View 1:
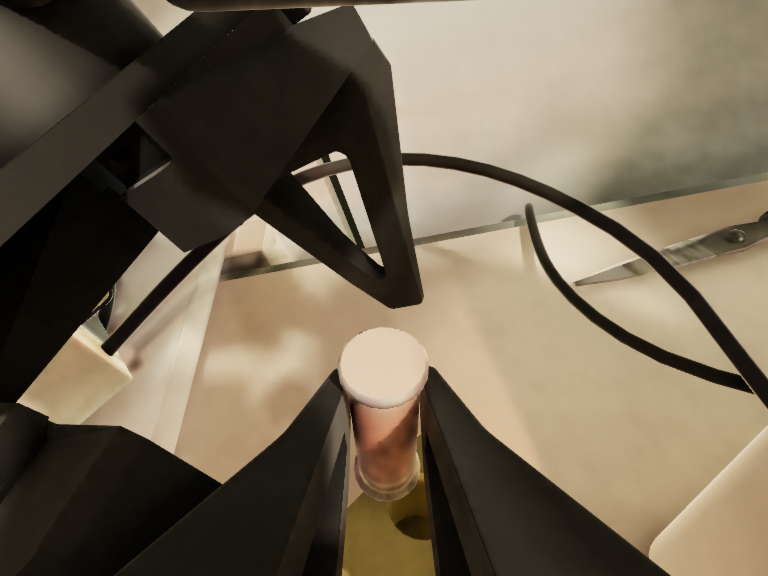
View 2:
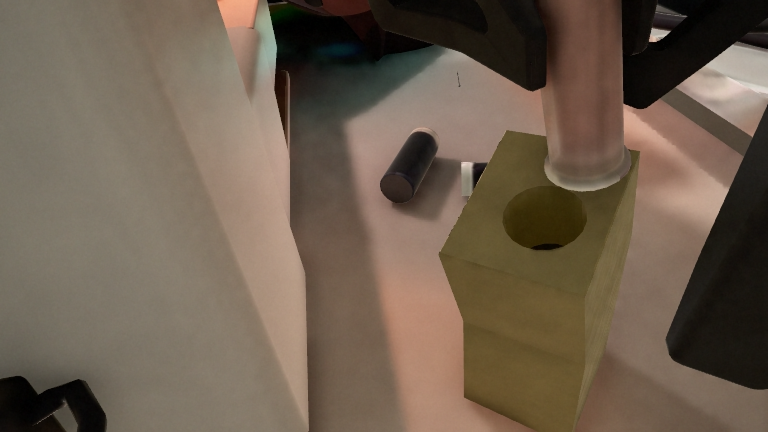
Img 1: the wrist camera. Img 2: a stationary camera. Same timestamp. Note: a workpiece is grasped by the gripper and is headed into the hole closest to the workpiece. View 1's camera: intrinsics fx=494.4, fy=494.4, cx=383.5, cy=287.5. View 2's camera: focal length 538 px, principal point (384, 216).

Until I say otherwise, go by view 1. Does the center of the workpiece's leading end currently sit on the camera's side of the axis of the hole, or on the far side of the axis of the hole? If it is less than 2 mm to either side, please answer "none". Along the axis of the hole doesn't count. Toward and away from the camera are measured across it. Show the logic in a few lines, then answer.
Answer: View 1: leading end at (387, 468), hole at (422, 504)
View 2: leading end at (586, 166), hole at (543, 216)
Let g be the gap along the axis, d the offset away from view 1's camera, and s the offset to the right in view 1
s ≈ -10.4 mm
In view 1 it looks 7.9 mm out along the axis: 0.47 g + 0.88 d + 0.06 s = 7.9
In view 2 it looks 10.4 mm out along the axis: 0.61 g - 0.77 d - 0.19 s = 10.4
Solving: g = 15.6 mm, d = 1.4 mm
Final answer: none
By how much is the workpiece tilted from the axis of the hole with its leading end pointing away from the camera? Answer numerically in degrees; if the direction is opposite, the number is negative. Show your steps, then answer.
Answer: If it were straight, the workpiece would be seen about 31° from end-on
It's seen about 22° from end-on
Its rear end leans 31 - 22 = 9° towards the camera, so its leading end points away from the camera
Final answer: 9
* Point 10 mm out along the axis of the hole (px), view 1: (423, 486)
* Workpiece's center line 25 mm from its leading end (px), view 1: (385, 426)
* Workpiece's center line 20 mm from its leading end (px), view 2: (581, 90)
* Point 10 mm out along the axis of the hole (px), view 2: (541, 191)
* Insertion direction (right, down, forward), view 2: [0.28, 0.61, 0.74]
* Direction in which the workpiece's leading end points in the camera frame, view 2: [0.29, 0.72, 0.63]
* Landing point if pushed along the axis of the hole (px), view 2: (587, 208)
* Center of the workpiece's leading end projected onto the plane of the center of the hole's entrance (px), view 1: (387, 497)
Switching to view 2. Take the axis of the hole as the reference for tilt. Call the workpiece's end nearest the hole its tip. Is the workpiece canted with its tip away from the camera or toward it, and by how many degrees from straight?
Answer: Tip toward the camera, 9°
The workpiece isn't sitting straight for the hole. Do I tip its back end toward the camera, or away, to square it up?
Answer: Toward
